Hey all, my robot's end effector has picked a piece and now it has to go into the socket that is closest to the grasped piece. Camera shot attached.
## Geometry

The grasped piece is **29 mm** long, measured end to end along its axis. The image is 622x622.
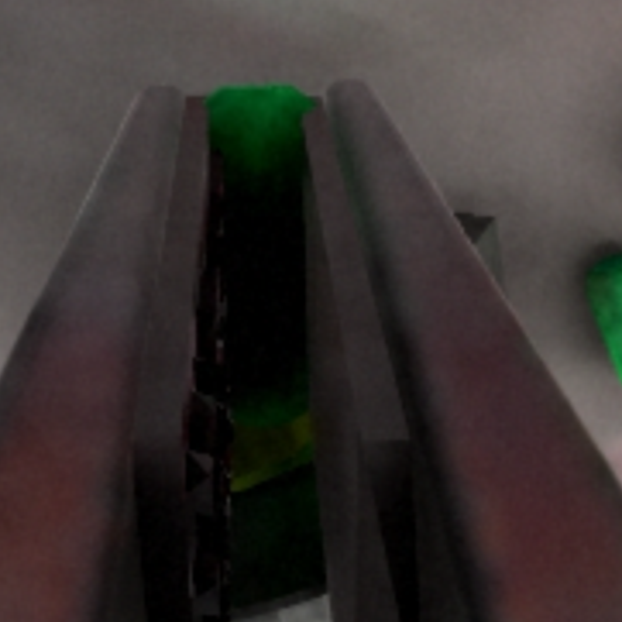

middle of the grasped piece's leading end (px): (266, 413)
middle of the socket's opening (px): (235, 428)
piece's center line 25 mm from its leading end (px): (257, 130)
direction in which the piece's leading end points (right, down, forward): [0.03, 0.98, 0.21]
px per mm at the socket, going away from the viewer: 5.4
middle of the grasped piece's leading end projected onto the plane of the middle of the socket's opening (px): (272, 439)
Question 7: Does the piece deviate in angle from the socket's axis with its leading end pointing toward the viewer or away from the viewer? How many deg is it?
toward, 7°
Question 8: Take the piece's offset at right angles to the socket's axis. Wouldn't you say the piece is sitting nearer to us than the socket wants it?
Yes
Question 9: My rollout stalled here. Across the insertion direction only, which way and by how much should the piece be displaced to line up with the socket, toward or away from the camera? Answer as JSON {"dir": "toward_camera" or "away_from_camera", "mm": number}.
{"dir": "away_from_camera", "mm": 3.6}
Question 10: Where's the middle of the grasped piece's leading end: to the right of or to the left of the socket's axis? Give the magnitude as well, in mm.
right, 3.0 mm
